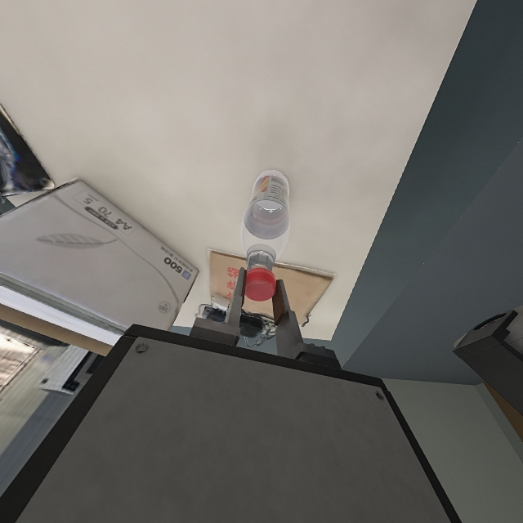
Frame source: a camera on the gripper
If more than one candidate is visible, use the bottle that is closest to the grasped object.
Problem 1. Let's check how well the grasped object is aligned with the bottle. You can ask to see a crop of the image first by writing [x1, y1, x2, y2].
[210, 230, 310, 330]
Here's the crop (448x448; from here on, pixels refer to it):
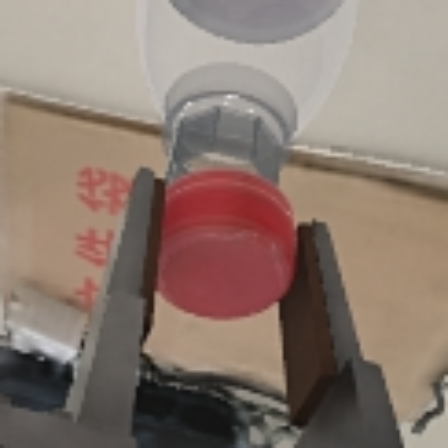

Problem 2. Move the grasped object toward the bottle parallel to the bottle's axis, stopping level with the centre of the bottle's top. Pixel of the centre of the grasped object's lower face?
[226, 201]

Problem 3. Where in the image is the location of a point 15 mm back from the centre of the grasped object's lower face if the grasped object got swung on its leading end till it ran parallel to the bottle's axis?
[217, 271]

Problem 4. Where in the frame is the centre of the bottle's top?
[219, 189]

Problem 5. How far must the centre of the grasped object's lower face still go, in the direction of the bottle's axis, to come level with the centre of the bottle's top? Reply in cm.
0.5 cm

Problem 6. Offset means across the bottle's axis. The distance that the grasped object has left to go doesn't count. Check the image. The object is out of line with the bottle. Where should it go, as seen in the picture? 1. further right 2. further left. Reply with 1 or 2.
2

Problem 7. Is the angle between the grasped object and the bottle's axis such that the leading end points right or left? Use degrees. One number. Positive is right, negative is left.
-2

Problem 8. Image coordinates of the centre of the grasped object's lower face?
[224, 218]

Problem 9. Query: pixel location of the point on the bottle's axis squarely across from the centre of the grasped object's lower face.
[216, 206]

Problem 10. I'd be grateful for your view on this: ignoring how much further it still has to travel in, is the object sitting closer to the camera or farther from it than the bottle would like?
farther

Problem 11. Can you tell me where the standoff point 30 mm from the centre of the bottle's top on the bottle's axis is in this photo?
[203, 296]

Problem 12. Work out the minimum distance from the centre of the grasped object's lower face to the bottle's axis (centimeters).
0.4 cm

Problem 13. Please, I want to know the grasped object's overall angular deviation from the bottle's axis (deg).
5 degrees
